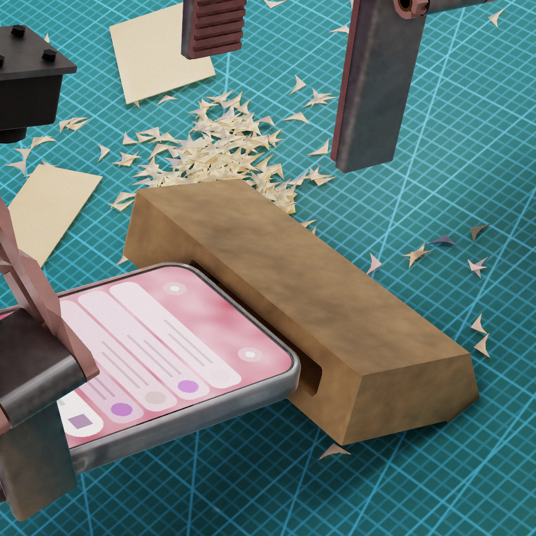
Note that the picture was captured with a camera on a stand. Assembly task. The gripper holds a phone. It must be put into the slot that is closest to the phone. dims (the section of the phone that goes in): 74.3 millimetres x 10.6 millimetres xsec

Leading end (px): (245, 321)
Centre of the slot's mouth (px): (250, 325)
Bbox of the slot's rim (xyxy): [184, 257, 323, 399]
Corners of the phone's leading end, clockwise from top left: (194, 262), (304, 356), (300, 383), (190, 287)
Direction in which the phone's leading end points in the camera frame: [0.79, -0.24, 0.57]
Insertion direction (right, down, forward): [0.77, -0.11, 0.63]
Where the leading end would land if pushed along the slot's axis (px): (251, 320)
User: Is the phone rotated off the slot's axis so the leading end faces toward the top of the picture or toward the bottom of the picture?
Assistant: Up
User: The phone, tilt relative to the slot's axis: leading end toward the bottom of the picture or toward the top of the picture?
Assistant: Up
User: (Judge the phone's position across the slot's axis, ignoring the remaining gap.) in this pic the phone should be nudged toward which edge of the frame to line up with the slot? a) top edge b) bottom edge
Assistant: b
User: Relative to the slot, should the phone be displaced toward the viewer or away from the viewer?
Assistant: Away from the viewer
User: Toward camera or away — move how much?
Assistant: 1.1 mm away from the camera.
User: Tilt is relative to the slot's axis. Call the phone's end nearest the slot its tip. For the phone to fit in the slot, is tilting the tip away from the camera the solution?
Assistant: Yes
